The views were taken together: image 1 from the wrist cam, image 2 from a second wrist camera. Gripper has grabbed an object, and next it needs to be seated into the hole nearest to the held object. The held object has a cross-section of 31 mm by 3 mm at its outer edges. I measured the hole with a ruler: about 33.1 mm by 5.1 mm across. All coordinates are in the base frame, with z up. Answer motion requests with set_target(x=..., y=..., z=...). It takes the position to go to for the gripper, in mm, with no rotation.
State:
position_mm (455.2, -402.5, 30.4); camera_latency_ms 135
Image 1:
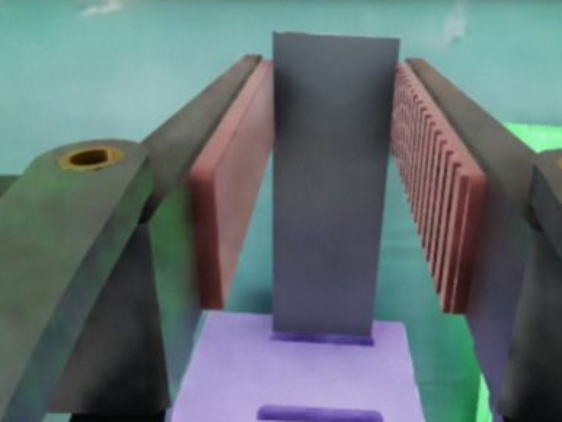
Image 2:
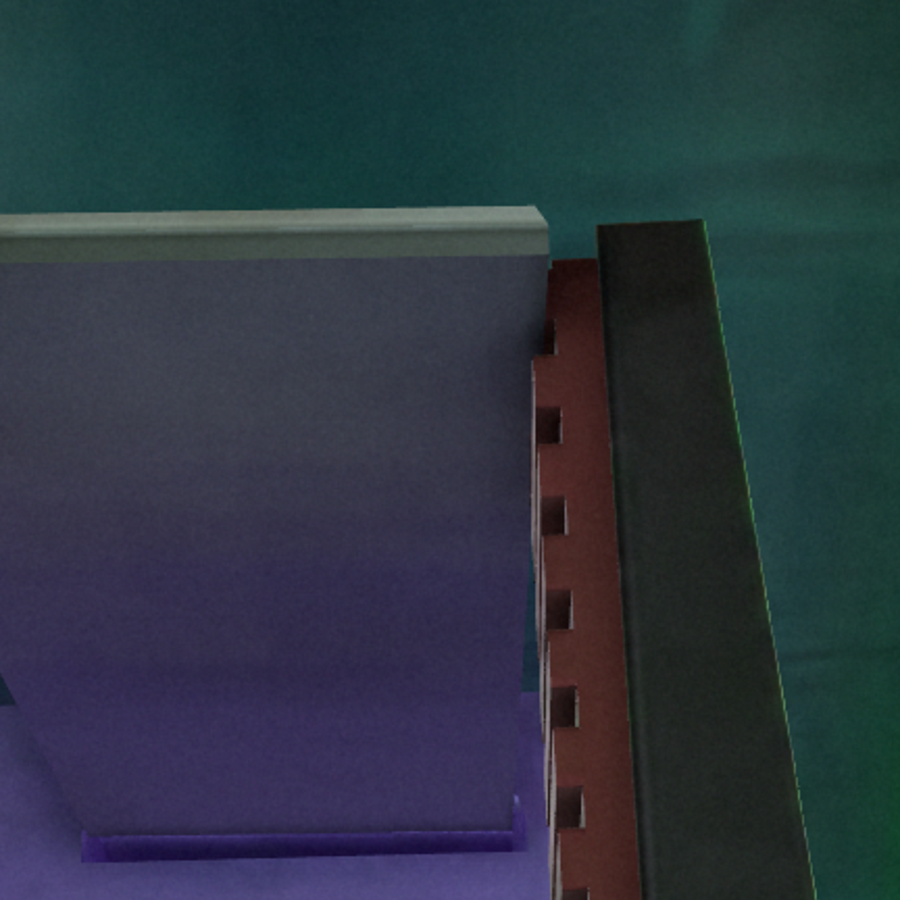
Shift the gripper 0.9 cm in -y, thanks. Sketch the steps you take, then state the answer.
Now at (455.2, -402.5, 30.4)
Move by (0.0, -9.0, 0.0)
x: 455.2 + 0.0 = 455.2
y: -402.5 - 9.0 = -411.5
z: 30.4 + 0.0 = 30.4
Final answer: set_target(x=455.2, y=-411.5, z=30.4)
